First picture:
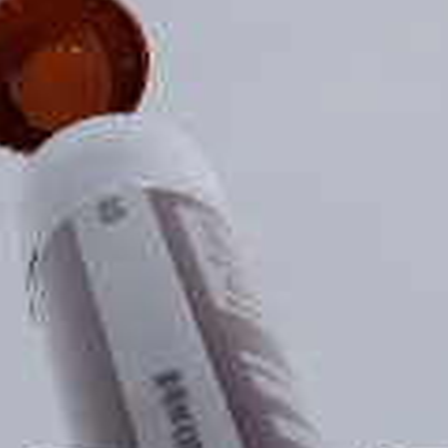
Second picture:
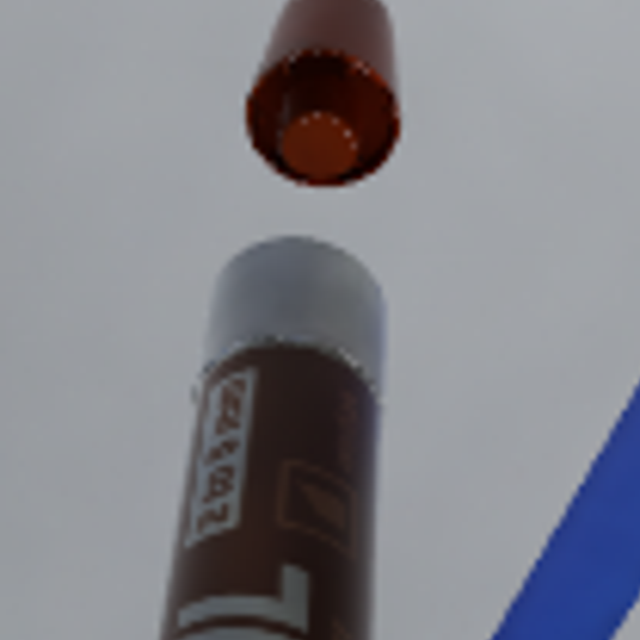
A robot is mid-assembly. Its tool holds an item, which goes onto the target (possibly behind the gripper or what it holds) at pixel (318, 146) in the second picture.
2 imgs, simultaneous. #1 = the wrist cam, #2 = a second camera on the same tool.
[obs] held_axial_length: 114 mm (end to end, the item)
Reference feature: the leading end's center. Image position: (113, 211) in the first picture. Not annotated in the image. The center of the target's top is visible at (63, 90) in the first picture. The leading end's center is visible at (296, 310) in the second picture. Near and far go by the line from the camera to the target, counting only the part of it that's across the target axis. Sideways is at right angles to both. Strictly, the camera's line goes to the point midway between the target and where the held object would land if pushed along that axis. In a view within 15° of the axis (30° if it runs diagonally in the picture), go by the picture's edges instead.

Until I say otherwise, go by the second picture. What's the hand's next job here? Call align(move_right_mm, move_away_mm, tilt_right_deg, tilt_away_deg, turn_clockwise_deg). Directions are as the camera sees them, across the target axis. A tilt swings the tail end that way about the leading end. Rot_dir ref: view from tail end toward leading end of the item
align(0.0, 0.1, -1, 1, 0)
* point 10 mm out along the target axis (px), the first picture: (78, 125)
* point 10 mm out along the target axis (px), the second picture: (312, 194)
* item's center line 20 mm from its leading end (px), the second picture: (284, 439)
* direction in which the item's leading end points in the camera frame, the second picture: [0.14, -0.49, 0.86]
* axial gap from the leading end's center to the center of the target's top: 31 mm
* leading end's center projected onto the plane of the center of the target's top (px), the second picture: (319, 146)
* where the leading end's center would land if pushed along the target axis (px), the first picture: (63, 89)
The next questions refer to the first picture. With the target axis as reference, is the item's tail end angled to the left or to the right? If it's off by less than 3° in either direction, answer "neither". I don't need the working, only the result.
neither
